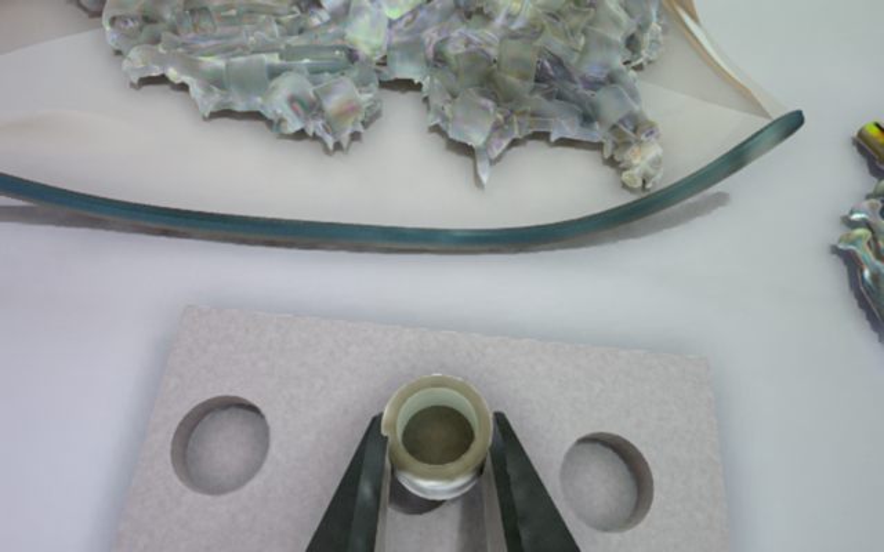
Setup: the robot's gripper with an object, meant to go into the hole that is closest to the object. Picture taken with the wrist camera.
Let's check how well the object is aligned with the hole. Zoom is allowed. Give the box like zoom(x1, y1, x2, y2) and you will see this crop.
zoom(340, 292, 600, 552)
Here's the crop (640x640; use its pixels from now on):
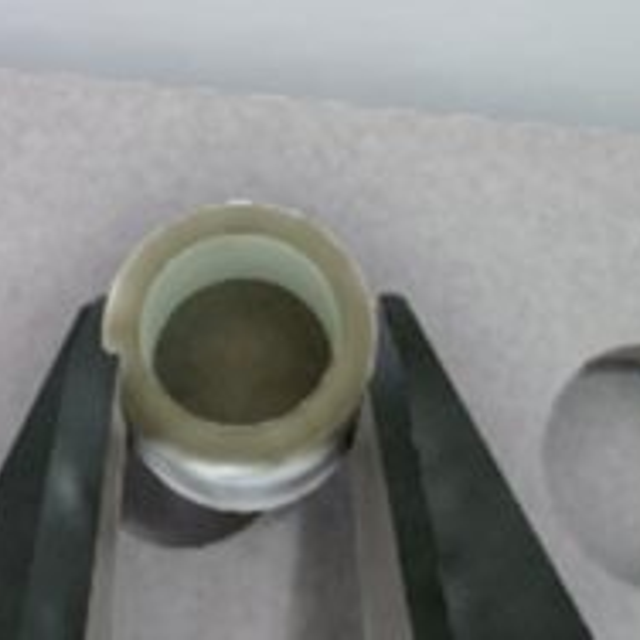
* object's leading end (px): (244, 393)
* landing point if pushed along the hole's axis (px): (239, 404)
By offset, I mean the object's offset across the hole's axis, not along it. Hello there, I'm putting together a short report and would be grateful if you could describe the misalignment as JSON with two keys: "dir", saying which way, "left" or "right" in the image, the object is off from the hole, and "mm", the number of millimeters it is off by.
{"dir": "right", "mm": 3.5}
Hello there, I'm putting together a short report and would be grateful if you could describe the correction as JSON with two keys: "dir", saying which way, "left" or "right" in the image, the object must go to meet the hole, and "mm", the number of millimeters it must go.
{"dir": "left", "mm": 3.5}
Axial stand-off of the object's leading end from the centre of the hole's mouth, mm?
Unclear when looking along the axis: probably 1 to 12 mm. A look from the side would settle it.
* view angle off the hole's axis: 5°
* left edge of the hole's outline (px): (66, 418)
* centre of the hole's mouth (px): (185, 419)
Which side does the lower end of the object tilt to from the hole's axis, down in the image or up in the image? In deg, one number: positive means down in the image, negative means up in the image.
11
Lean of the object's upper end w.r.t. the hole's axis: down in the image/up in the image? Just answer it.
up
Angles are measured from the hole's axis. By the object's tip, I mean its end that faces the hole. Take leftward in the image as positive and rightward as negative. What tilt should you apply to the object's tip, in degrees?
5°
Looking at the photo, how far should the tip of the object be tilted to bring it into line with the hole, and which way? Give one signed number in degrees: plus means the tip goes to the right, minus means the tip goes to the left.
-5°
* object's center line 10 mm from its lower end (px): (240, 336)
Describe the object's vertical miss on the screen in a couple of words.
Too far up
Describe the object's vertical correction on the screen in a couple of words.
Move it down
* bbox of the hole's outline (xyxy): [66, 298, 303, 547]
